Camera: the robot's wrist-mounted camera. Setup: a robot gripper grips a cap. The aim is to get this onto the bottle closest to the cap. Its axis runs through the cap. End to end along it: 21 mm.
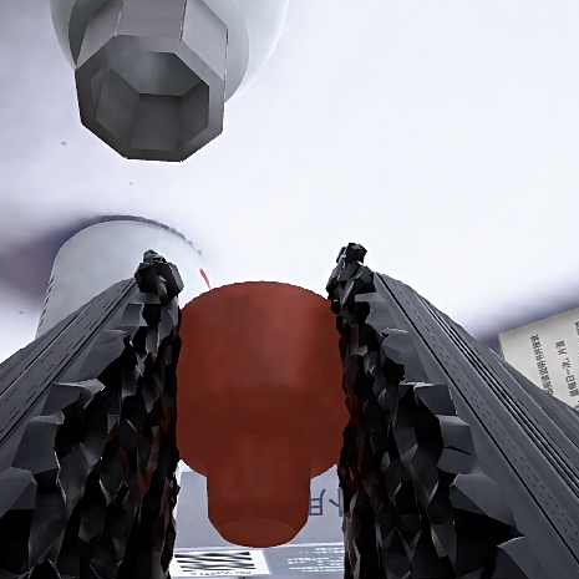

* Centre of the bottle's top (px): (150, 103)
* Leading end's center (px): (260, 339)
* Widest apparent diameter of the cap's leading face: 183 px
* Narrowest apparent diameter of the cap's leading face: 110 px
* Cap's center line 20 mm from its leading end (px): (257, 522)
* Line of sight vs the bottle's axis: 36.0°
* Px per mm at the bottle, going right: 10.9
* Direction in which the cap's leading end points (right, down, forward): [0.02, -0.79, 0.61]
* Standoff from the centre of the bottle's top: 11.4 mm
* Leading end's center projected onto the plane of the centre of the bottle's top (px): (262, 259)
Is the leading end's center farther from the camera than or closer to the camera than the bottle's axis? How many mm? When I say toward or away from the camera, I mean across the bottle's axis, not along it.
Farther, 19.4 mm
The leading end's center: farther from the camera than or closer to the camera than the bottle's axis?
Farther
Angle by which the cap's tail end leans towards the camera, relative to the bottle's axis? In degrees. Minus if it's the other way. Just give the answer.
-0.8
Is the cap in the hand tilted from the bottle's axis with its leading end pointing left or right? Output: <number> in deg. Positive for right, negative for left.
-0.3
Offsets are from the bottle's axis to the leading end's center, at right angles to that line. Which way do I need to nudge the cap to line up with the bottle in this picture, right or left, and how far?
Left, 12.7 mm
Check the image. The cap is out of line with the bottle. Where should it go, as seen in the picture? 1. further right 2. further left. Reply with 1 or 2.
2
